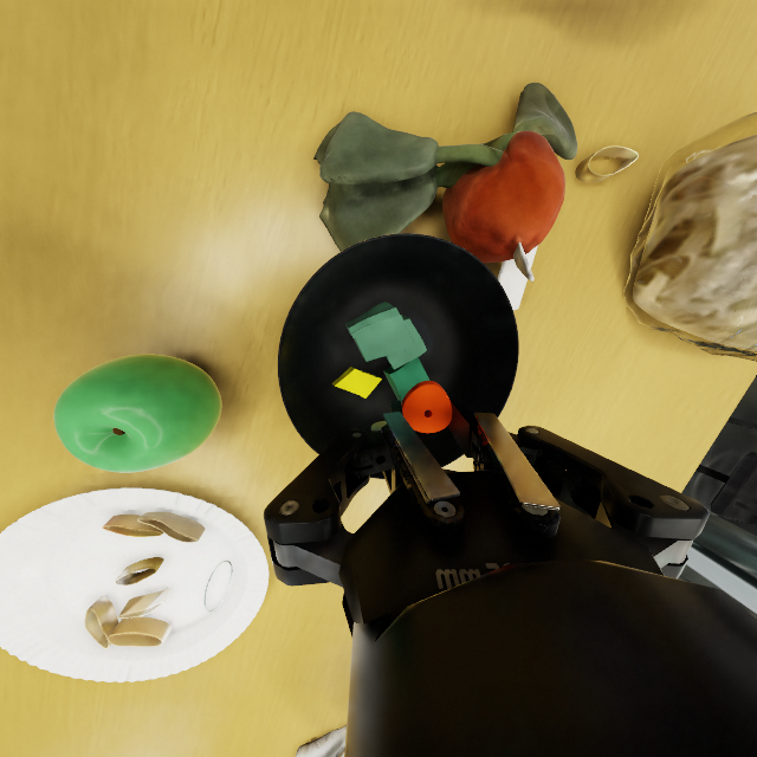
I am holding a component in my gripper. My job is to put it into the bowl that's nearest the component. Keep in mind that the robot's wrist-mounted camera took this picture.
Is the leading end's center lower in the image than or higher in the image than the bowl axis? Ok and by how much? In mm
Lower, 22.2 mm

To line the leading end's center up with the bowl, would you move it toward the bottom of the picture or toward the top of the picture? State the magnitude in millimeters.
Up, 22.2 mm

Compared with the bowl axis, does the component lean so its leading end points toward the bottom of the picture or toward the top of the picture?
Up

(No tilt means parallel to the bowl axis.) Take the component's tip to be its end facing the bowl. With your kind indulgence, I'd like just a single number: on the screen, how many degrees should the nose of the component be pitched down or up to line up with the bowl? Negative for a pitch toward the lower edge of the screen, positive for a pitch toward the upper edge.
-7°

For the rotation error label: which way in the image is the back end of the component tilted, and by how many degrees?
Left, 10°
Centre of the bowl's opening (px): (409, 372)
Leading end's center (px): (425, 404)
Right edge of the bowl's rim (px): (515, 367)
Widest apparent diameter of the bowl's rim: 247 px
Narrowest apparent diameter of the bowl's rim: 228 px
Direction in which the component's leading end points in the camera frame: [-0.01, -0.37, 0.93]
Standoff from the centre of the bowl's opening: 5.3 mm
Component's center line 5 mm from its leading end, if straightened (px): (427, 407)
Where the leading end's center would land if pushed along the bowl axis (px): (422, 402)
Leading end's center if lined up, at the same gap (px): (411, 374)
